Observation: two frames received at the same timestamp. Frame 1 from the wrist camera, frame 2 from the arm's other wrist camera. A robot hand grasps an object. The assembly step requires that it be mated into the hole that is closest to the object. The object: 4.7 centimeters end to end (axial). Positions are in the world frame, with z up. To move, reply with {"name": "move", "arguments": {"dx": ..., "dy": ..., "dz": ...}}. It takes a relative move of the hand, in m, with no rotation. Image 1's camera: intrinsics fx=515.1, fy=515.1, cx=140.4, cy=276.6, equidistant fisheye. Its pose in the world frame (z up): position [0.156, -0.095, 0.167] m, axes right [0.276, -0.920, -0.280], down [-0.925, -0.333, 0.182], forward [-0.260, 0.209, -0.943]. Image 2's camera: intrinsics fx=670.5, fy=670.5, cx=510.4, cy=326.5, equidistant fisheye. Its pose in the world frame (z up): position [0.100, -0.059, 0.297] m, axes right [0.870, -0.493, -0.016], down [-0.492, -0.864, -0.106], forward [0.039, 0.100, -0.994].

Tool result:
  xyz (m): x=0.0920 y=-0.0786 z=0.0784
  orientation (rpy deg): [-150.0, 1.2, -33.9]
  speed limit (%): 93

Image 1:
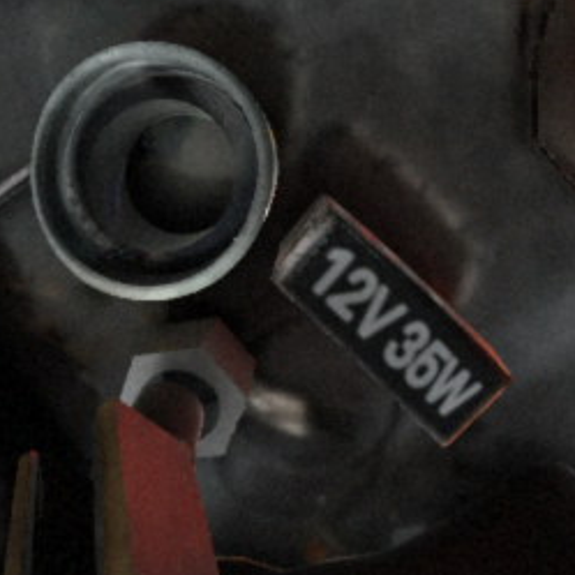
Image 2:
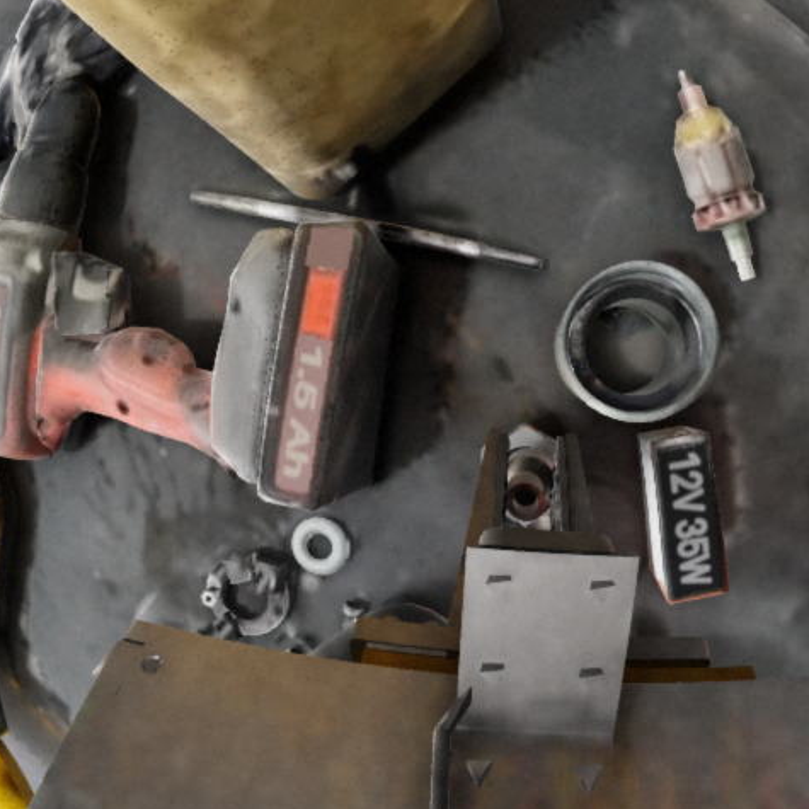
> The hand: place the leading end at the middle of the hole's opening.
{"name": "move", "arguments": {"dx": -0.0024, "dy": -0.0016, "dz": -0.0101}}
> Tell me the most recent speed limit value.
93%
